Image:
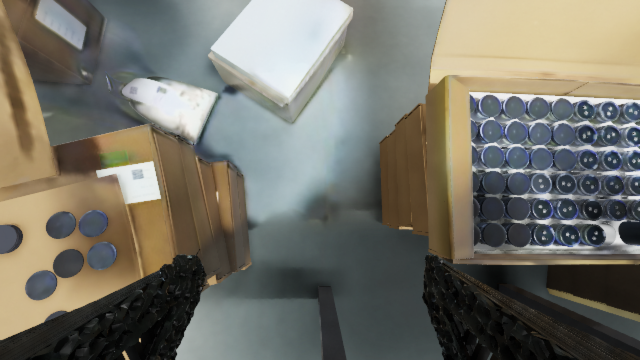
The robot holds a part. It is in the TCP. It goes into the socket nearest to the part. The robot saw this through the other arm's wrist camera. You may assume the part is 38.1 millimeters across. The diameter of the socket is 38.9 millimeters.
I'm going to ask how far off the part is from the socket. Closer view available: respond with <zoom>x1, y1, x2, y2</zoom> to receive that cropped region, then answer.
<zoom>540, 180, 640, 280</zoom>
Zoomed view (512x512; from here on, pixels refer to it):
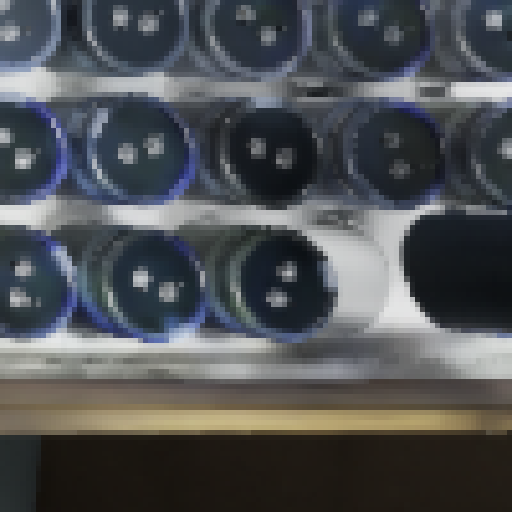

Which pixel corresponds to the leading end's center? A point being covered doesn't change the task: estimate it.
x=444, y=268

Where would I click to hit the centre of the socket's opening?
x=336, y=276

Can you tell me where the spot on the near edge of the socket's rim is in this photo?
x=281, y=270

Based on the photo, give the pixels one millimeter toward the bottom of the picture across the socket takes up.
2.9

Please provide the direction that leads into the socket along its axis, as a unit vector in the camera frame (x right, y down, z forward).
[-0.03, 0.07, 1.00]

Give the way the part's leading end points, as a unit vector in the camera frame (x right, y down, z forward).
[-0.15, 0.16, 0.98]

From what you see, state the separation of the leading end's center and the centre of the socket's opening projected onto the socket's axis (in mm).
21 mm

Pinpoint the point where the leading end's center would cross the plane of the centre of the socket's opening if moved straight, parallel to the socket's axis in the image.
x=358, y=258

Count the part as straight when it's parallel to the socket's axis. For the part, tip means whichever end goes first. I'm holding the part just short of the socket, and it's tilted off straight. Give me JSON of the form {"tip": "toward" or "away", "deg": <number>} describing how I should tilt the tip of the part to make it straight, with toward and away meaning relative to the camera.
{"tip": "away", "deg": 6}

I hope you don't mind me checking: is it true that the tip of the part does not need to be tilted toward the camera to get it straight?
Yes

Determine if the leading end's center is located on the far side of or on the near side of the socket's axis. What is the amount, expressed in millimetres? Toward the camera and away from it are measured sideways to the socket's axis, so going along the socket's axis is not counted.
far side, 8 mm

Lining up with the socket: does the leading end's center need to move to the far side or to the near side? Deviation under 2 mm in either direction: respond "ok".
near side

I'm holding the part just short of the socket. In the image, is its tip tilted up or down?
Down
